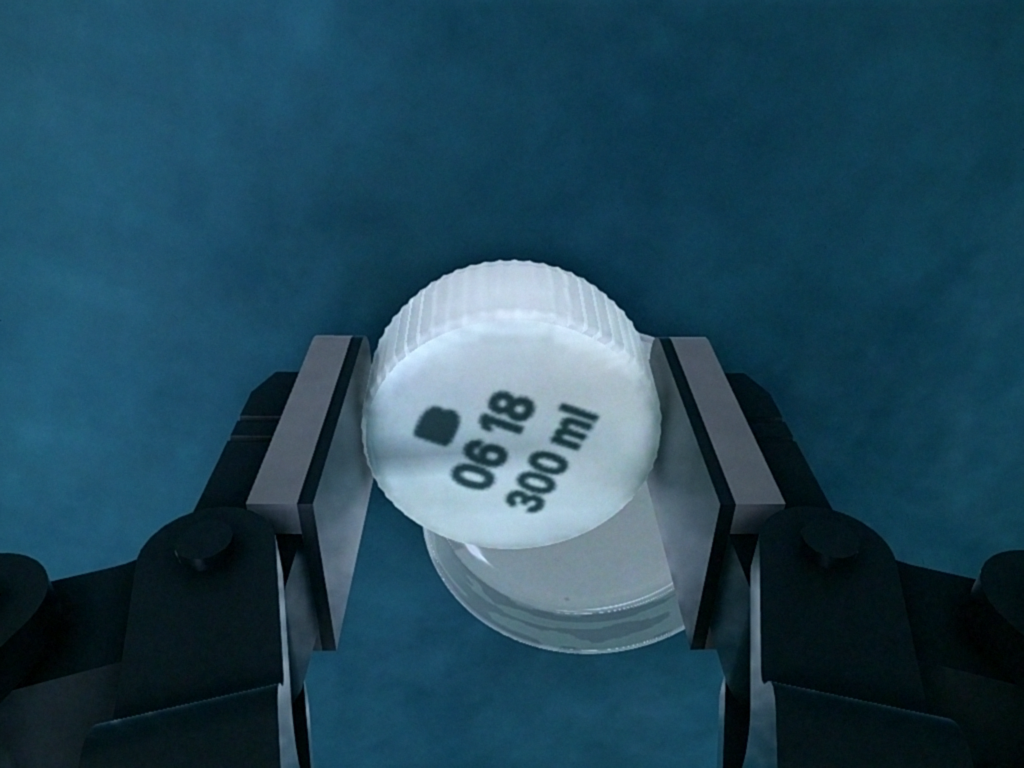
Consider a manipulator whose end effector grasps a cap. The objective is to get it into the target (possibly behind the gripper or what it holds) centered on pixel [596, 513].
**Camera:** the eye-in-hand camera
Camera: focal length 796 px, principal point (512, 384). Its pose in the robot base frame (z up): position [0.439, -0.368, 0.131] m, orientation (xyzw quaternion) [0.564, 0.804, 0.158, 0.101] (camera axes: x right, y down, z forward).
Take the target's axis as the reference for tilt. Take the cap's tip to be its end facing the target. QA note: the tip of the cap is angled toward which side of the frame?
Right
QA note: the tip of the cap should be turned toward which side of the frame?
Left
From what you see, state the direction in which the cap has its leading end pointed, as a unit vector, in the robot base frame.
[-0.21, -0.07, -0.98]
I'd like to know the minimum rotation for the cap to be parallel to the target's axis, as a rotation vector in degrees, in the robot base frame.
[4, -12, 0]
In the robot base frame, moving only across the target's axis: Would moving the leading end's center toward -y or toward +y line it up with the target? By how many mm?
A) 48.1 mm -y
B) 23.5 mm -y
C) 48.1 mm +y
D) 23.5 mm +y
D
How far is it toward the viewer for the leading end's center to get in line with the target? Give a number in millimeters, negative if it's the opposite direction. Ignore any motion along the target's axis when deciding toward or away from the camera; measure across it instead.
-29.7
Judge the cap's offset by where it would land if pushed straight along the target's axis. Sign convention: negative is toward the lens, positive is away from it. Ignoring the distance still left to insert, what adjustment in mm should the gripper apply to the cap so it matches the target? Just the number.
29.7
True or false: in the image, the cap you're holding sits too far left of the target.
True
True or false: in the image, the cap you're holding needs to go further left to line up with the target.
False
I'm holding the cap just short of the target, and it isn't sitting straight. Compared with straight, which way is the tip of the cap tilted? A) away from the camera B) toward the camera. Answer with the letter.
B
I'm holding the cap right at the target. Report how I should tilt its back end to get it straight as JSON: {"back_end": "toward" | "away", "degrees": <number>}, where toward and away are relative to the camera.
{"back_end": "toward", "degrees": 13}
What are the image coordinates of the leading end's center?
(510, 376)
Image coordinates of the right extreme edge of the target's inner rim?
(766, 489)
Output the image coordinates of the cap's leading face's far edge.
(528, 473)
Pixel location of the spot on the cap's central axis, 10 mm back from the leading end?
(510, 415)
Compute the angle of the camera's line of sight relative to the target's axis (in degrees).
32 deg
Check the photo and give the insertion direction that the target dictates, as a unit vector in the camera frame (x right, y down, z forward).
[-0.02, -0.37, 0.93]
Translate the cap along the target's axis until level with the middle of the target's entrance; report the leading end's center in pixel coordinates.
(509, 362)
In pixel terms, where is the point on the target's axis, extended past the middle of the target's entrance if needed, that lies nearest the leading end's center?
(600, 533)
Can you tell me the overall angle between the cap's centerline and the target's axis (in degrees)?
13 deg
